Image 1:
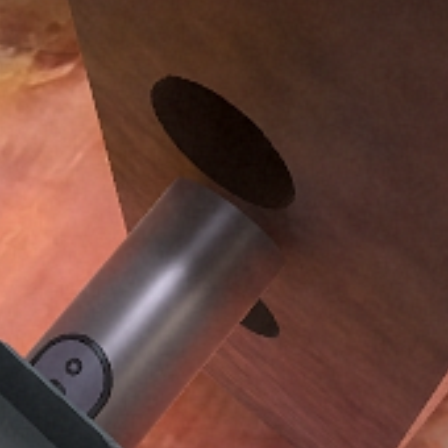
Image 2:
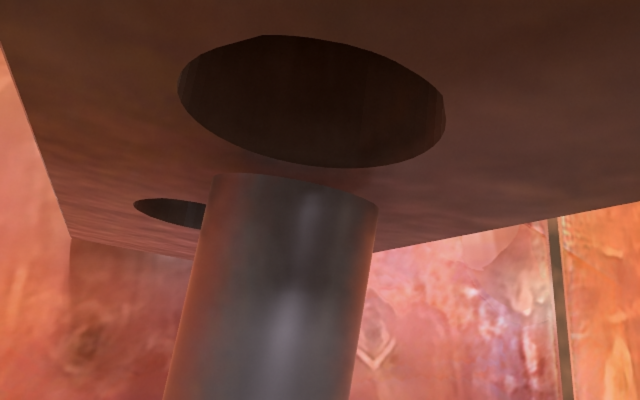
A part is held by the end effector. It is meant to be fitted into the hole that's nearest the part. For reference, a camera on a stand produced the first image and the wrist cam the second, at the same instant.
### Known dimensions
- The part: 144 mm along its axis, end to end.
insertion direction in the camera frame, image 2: [0.13, -0.95, 0.28]
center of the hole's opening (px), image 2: (311, 119)
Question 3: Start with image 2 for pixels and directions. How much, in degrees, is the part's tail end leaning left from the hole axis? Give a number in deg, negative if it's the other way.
+2
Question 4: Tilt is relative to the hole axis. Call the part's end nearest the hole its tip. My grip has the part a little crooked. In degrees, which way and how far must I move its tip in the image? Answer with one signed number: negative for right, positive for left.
2°
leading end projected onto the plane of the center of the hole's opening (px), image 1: (245, 205)
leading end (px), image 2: (296, 196)
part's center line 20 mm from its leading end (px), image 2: (266, 348)
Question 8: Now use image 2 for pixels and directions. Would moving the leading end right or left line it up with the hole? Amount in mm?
right, 0.5 mm
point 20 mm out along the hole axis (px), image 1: (133, 236)
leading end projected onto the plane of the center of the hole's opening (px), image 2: (300, 168)
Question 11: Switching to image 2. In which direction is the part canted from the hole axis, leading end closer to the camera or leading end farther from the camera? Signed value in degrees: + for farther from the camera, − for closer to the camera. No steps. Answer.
-6
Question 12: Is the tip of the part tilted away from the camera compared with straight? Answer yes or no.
no
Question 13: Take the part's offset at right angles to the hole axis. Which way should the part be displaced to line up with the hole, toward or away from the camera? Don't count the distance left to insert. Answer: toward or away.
toward
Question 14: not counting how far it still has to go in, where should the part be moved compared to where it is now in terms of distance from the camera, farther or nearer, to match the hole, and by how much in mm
nearer, 15.7 mm
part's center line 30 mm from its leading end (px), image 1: (111, 363)
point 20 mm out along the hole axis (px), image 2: (282, 312)
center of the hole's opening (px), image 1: (219, 144)
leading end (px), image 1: (229, 222)
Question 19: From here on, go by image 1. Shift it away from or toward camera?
Toward
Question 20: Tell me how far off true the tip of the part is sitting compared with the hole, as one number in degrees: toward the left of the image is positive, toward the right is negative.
2°
